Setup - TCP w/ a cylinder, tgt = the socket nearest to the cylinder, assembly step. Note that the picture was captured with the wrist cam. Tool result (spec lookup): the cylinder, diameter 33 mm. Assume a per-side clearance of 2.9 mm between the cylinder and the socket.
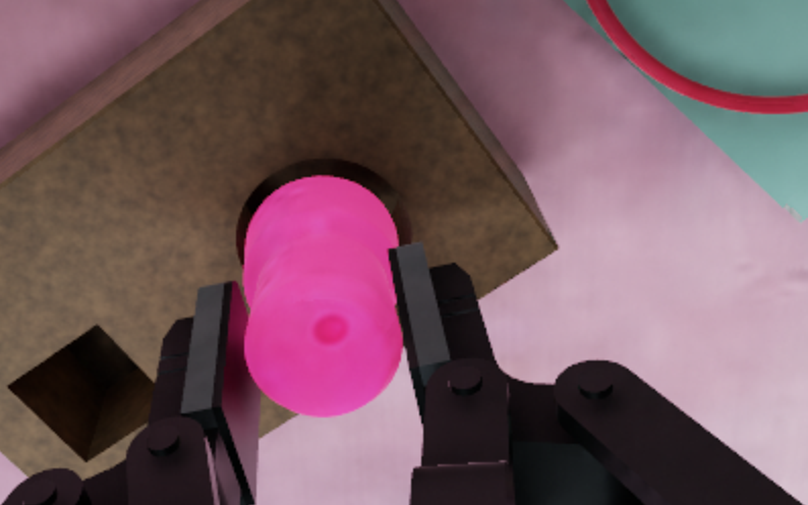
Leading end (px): [321, 243]
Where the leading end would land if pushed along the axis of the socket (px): [321, 239]
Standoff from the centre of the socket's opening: 1.7 mm
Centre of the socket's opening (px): [324, 239]
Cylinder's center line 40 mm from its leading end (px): [323, 336]
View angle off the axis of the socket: 27°
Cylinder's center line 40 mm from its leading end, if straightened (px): [326, 344]
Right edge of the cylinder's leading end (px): [396, 239]

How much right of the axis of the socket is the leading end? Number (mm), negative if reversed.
-0.6

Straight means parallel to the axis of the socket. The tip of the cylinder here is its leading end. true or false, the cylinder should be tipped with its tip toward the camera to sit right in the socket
true

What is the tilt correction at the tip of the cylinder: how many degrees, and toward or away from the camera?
3° toward the camera
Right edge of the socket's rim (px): [412, 235]
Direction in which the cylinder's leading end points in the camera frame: [-0.03, -0.33, 0.94]
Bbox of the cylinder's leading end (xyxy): [247, 173, 395, 309]
